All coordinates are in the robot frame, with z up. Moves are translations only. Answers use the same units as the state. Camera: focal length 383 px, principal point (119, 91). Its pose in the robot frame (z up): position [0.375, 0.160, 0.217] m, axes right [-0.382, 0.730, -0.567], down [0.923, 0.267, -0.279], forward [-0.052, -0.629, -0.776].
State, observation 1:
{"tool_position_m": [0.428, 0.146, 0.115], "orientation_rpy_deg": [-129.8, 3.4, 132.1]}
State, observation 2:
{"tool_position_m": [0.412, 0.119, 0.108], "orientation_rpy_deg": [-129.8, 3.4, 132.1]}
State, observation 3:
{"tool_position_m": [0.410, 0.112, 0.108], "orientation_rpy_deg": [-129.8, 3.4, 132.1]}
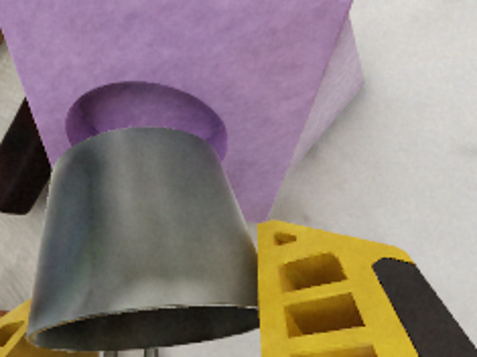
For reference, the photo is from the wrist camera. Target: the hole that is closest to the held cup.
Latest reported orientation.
[-129.8, 3.4, 132.1]
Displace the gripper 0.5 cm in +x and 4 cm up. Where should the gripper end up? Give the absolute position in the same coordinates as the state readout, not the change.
[0.415, 0.112, 0.148]
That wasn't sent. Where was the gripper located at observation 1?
[0.428, 0.146, 0.115]
